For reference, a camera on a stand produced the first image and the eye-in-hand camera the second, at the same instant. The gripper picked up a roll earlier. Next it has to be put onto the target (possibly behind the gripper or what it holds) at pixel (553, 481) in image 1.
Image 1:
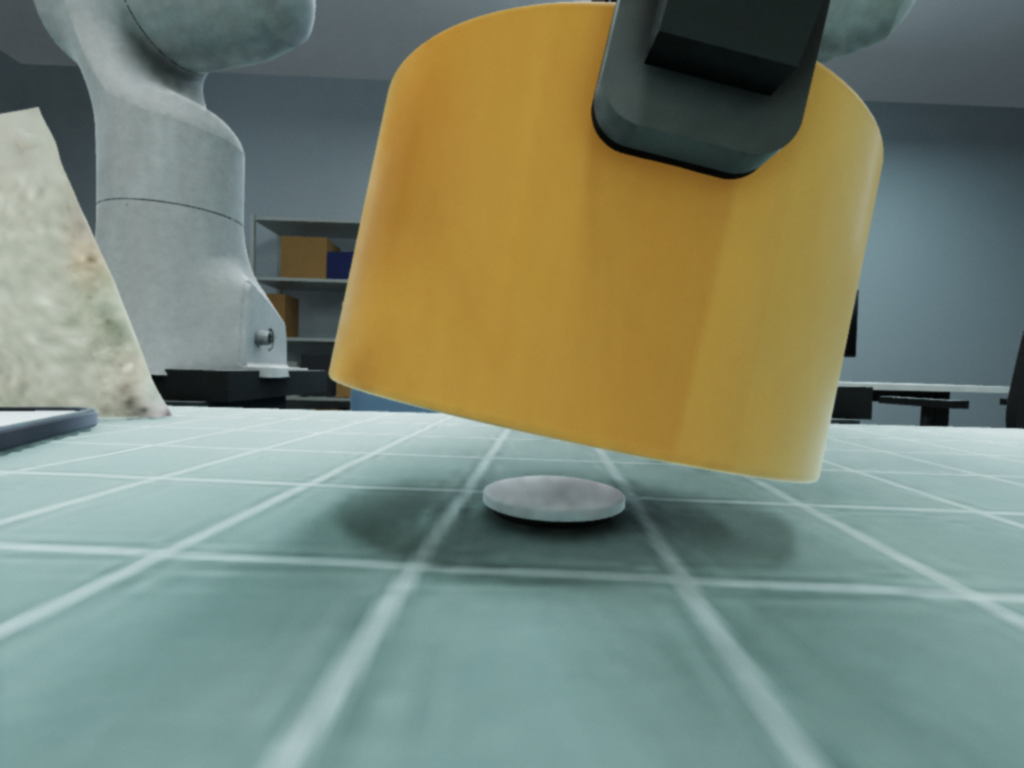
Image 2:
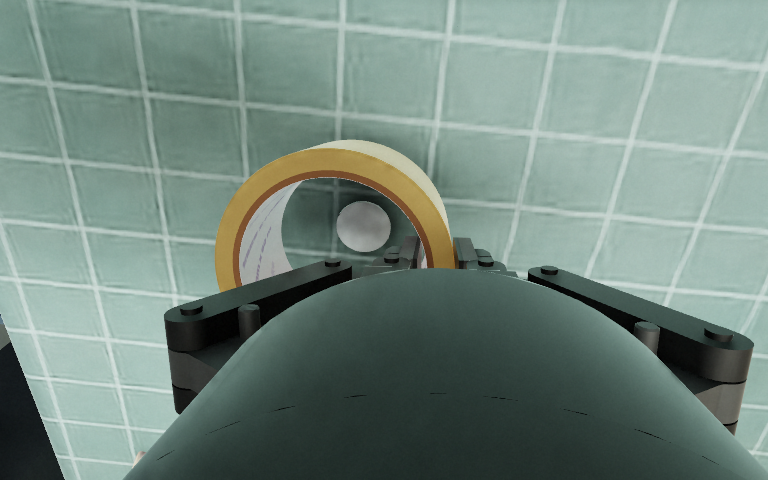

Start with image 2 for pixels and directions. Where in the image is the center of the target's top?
x=362, y=229
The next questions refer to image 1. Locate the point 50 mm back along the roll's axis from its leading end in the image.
x=608, y=192
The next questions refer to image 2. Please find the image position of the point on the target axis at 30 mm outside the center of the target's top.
x=356, y=256
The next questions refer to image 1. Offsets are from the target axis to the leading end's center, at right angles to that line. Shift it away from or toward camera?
Toward
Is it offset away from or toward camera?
Away
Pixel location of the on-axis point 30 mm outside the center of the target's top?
x=557, y=334
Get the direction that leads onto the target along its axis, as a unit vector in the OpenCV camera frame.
[-0.03, 1.00, 0.03]
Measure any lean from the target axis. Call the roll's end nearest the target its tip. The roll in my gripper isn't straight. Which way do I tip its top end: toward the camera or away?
Toward the camera.
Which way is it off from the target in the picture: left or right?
Right
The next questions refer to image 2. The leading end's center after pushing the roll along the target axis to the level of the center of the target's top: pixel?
x=356, y=226
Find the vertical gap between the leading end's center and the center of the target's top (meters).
0.0115 m
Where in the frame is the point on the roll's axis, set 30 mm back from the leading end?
x=342, y=254
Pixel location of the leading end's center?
x=353, y=236
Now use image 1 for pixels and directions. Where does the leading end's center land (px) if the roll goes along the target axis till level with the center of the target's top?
x=559, y=478
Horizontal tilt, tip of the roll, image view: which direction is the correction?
Right
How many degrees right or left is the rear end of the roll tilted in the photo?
10° right.
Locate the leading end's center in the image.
x=560, y=423
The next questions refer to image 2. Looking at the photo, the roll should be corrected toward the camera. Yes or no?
No
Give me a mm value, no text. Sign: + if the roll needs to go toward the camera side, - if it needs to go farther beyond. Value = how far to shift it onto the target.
-0.6
